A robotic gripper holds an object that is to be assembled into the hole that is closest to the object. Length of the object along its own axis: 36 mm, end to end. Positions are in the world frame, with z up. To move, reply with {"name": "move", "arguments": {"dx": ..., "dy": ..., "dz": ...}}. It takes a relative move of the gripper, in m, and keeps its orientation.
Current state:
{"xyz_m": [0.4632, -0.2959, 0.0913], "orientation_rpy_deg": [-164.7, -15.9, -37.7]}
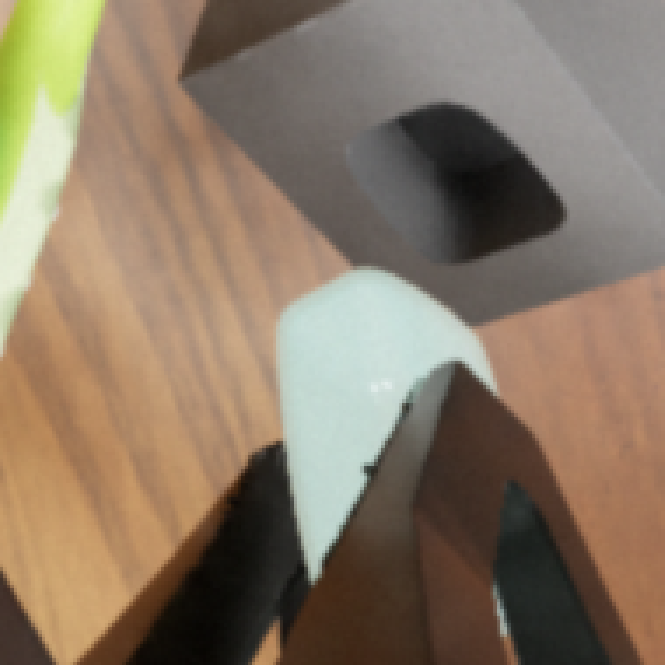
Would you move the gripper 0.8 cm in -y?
{"name": "move", "arguments": {"dx": 0.0000, "dy": -0.0080, "dz": 0.0000}}
